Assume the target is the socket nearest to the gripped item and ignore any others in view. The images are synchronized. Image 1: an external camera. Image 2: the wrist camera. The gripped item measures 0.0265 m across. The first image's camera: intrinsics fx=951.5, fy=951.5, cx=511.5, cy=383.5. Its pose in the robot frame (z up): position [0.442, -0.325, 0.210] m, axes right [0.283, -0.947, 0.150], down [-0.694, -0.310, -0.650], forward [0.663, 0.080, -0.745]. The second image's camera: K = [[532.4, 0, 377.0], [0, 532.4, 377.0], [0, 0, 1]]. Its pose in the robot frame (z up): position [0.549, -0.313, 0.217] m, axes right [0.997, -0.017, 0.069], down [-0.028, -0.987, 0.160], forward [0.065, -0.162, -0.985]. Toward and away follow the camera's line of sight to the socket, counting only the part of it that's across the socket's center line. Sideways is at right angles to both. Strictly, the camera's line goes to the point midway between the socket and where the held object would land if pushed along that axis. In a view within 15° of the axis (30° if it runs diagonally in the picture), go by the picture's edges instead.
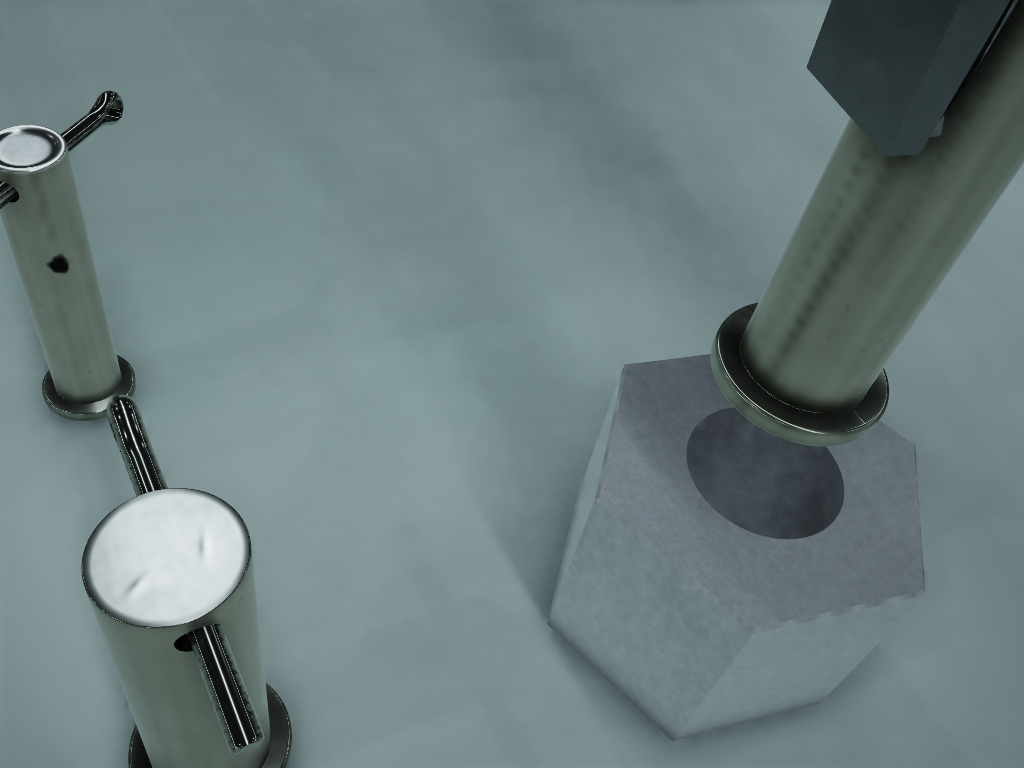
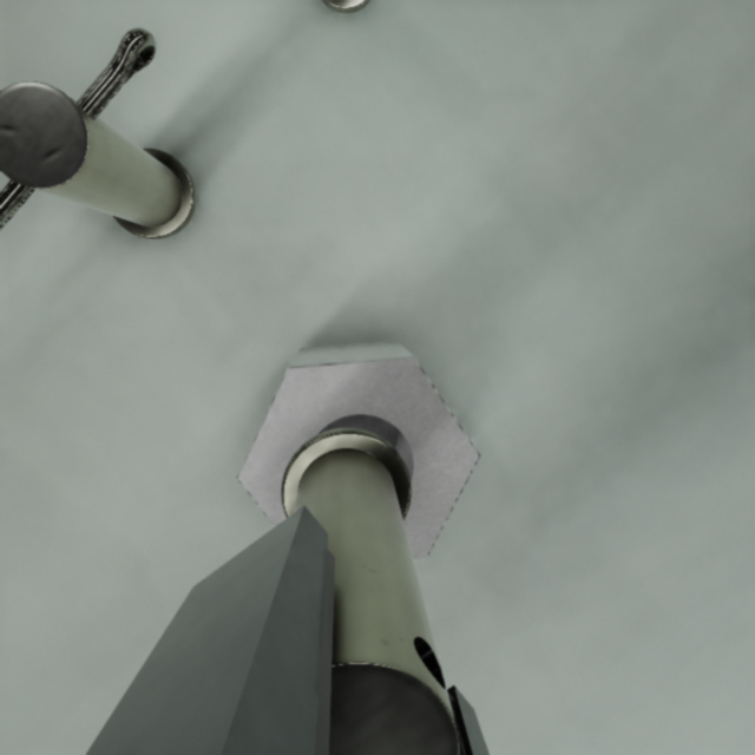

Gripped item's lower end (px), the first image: (795,377)
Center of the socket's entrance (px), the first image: (765,469)
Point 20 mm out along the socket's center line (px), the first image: (809,395)
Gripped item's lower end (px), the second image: (346,488)
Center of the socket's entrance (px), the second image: (360,467)
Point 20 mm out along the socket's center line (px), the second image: (363,496)
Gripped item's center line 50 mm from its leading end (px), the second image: (349,649)
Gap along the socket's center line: 26 mm
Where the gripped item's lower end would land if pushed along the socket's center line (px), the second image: (345,451)
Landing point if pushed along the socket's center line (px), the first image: (738,477)
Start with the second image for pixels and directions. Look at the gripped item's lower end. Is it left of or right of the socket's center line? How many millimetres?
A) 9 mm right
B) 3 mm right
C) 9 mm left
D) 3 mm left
D
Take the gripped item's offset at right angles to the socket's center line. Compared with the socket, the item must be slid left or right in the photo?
Right
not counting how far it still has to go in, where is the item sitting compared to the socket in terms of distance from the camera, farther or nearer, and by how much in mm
nearer, 5 mm
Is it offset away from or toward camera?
Toward
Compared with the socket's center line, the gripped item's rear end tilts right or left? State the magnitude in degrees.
0°
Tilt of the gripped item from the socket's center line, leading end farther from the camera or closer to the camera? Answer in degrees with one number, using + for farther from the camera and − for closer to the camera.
-1
